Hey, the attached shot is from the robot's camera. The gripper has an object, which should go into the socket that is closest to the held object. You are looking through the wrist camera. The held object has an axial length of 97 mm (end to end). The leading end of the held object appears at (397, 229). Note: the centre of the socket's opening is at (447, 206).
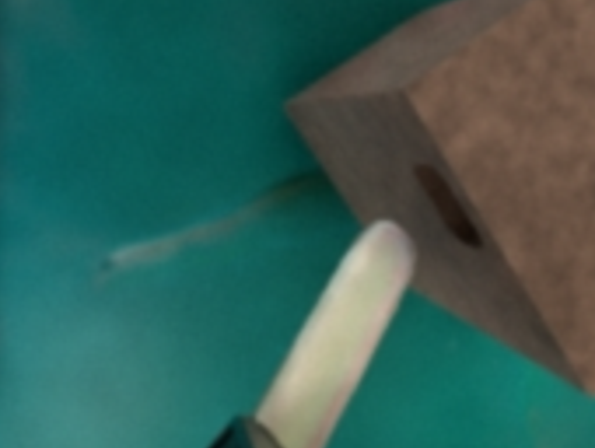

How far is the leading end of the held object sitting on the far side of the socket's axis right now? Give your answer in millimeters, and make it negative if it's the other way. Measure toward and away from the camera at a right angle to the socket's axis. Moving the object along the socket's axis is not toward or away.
3.7
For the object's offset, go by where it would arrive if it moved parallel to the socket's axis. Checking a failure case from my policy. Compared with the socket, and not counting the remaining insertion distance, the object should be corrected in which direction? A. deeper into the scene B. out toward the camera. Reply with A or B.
B
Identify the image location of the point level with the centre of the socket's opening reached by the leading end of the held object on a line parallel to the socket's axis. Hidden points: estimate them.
(434, 201)
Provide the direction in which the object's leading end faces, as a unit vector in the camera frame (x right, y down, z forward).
[0.47, -0.81, 0.34]
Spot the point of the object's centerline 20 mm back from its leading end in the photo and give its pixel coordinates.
(329, 350)
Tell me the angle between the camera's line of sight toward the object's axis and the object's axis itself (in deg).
74
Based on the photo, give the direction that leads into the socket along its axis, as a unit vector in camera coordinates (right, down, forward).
[0.78, -0.58, 0.25]
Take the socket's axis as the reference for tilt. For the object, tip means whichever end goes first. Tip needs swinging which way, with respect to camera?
Toward the camera.
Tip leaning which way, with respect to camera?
Away from the camera.
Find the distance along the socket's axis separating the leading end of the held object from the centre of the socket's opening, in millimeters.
7.3
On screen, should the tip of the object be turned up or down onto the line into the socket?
down
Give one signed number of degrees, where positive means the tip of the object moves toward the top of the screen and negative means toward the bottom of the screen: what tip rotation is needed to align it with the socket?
-22
